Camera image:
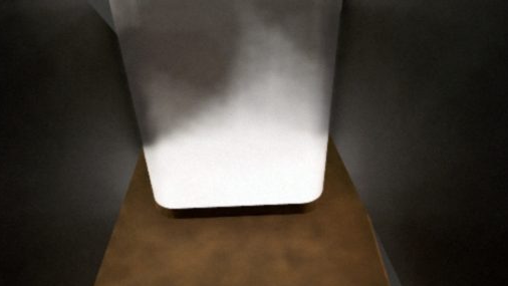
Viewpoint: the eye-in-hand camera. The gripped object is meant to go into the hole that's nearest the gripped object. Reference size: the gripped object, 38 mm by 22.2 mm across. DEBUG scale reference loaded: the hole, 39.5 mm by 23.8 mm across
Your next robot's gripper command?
Tilt the gripped object's back end 8 deg nearer to the camera, pivoting on its leading end. Move the gripped object 2.7 mm further from the camera. Then guide it straight in.
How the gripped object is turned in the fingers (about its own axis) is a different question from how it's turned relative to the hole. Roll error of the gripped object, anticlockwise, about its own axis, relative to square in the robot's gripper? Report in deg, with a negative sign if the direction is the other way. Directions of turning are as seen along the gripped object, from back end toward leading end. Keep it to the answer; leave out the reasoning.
-1
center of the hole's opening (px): [237, 178]
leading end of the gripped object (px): [237, 174]
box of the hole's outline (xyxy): [153, 141, 325, 219]
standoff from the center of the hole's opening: 4.4 mm
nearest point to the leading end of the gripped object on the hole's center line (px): [236, 165]
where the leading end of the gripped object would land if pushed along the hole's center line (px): [237, 186]
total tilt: 8 deg
